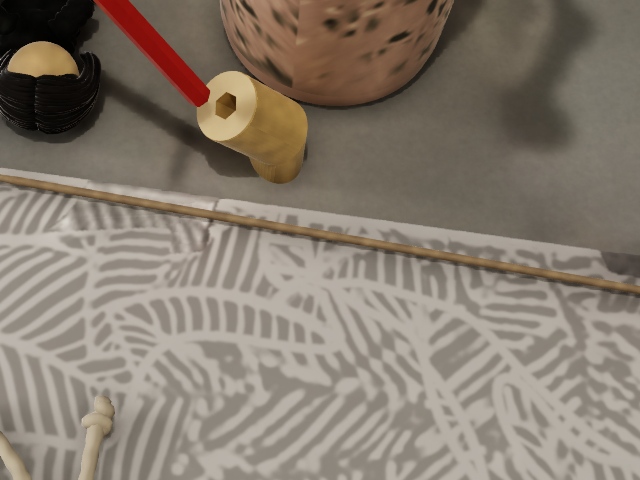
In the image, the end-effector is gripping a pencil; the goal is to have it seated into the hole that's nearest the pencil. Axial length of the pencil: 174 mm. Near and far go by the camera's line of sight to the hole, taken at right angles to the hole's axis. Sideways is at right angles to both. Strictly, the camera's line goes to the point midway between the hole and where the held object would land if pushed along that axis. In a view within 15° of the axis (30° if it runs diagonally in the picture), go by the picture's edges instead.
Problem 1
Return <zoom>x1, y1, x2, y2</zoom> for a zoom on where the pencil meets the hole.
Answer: <zoom>120, 0, 260, 140</zoom>
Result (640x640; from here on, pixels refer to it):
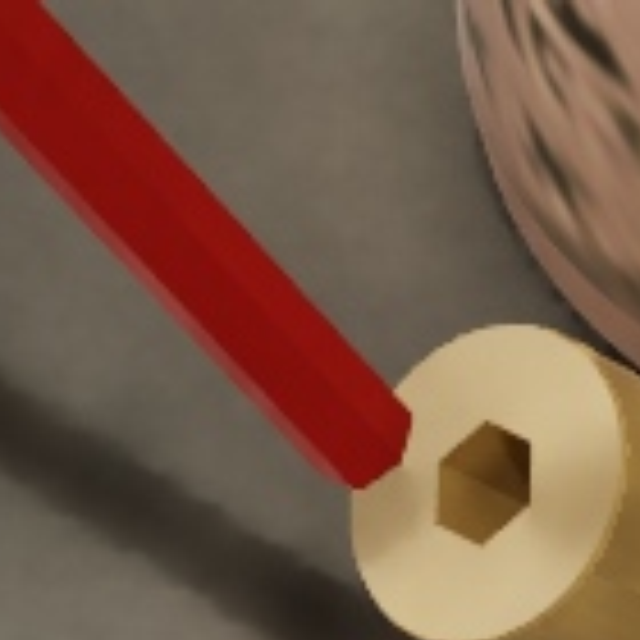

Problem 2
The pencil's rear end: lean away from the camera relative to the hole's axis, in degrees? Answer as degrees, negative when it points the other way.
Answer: 11

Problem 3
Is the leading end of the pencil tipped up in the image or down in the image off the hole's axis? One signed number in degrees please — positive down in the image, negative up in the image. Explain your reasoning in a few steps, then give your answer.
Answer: Leading end at (372, 451)
30 mm back along its center line: (102, 157)
If it were straight, that would be at (80, 306)
The difference has a component of 144.4 px up in the image
At about 16.34 px/mm, that's 144.4 / 16.34 = 8.8 mm
Its rear end leans asin(8.8 / 30) = 17° that way, so its leading end points down in the image
=> 17

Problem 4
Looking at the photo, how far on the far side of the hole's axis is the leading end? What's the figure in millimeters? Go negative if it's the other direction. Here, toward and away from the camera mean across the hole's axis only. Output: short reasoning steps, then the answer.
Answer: Leading end at (372, 451), hole at (483, 483)
Gap along the axis ≈ 10.0 mm
Pushed straight in, it lands at (461, 495)
Its miss has a component of 14.3 px farther from the camera
Scale that way ≈ 11.54 px/mm
Offset = 14.3 / 11.54 = 1.2 mm
=> 1.2
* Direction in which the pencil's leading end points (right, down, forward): [0.49, 0.53, 0.70]
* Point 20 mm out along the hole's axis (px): (301, 392)
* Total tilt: 20°
